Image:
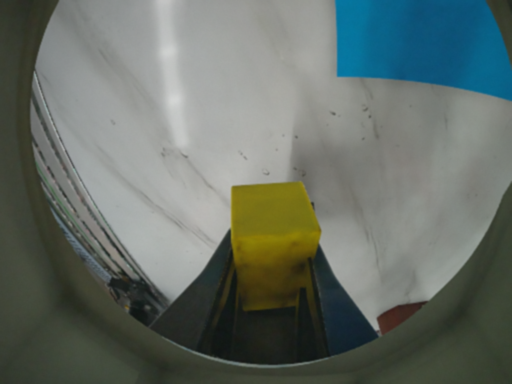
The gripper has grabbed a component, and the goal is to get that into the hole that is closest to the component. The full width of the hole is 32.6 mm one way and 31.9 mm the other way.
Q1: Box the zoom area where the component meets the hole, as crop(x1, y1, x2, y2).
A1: crop(180, 160, 360, 340)
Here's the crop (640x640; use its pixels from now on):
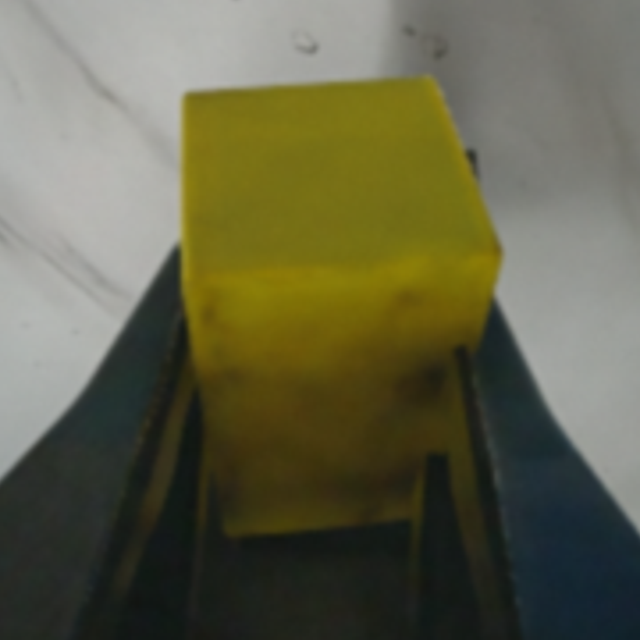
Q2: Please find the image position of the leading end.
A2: [315, 445]
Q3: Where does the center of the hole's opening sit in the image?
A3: [342, 460]
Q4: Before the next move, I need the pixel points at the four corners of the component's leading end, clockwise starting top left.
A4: [214, 376], [395, 360], [429, 517], [223, 538]
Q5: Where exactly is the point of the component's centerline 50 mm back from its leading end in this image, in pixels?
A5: [325, 216]
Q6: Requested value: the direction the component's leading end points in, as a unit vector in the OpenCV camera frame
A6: [0.02, 0.79, 0.61]
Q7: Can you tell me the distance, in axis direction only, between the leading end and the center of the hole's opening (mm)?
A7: 6.9 mm
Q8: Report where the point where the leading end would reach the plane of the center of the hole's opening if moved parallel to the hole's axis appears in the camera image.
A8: [314, 461]
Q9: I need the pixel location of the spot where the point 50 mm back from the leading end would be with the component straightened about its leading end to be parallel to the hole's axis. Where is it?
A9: [328, 263]
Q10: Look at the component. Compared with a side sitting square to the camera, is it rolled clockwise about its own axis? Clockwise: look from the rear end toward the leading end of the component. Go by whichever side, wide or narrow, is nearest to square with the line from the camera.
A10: No
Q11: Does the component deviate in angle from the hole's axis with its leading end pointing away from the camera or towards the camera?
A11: Towards
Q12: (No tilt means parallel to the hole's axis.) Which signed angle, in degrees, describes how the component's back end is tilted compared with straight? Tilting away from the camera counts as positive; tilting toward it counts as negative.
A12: +7°
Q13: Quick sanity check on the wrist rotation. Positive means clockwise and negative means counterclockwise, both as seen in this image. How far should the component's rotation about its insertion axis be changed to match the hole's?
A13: 9°
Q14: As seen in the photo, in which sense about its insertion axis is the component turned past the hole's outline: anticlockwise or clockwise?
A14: anticlockwise
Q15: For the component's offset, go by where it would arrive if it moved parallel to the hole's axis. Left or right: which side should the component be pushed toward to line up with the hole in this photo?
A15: right
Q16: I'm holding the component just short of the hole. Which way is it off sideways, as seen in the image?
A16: Left.
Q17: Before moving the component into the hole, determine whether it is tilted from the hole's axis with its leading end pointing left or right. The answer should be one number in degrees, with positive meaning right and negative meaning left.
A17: 1
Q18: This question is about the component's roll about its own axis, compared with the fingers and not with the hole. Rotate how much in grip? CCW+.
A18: -9°
